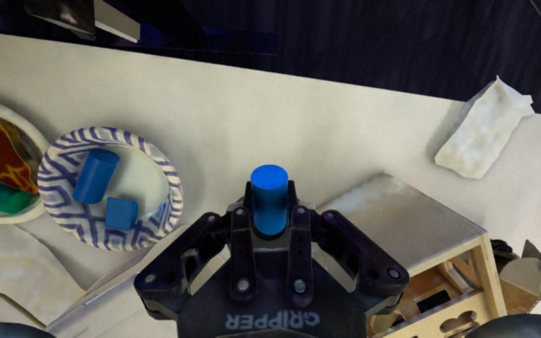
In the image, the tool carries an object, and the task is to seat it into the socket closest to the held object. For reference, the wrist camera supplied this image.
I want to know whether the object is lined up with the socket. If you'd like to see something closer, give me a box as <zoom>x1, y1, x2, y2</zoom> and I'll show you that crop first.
<zoom>240, 160, 350, 270</zoom>
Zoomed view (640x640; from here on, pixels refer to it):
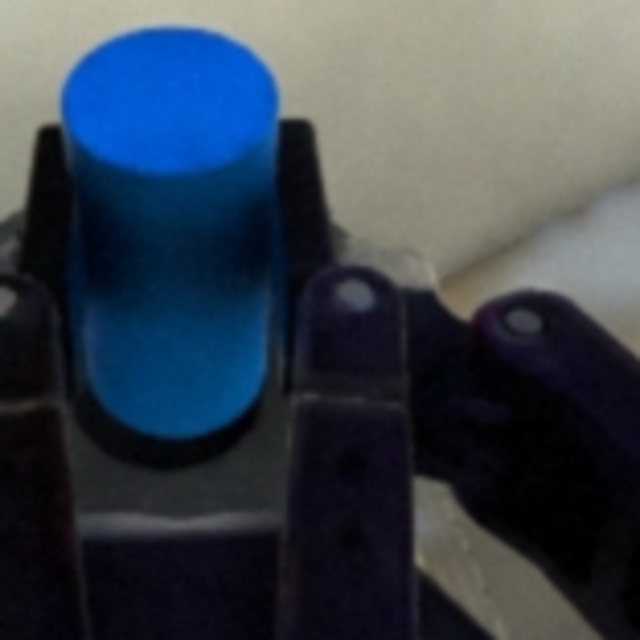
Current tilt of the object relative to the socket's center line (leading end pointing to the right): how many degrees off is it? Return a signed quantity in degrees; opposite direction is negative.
+1
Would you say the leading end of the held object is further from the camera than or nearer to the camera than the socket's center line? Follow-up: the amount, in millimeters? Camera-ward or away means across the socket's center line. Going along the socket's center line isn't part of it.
4 mm nearer
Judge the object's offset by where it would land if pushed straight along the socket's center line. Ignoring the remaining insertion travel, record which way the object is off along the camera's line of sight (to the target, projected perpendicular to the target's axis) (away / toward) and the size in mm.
Toward, 4 mm
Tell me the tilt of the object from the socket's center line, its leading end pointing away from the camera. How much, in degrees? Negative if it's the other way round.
-7
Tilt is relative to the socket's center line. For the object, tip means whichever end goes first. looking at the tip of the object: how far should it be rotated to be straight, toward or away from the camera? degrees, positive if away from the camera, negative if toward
+7°
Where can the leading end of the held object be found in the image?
[176, 360]
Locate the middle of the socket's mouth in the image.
[165, 373]
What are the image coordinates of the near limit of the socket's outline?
[166, 470]
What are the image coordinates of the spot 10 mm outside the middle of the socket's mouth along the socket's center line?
[165, 344]
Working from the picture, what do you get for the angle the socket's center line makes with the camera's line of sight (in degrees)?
28
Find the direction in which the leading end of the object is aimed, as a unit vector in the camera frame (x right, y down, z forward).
[0.02, 0.75, 0.66]
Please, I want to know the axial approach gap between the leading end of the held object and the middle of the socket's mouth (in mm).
11
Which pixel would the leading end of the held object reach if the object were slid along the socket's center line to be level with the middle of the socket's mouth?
[177, 393]
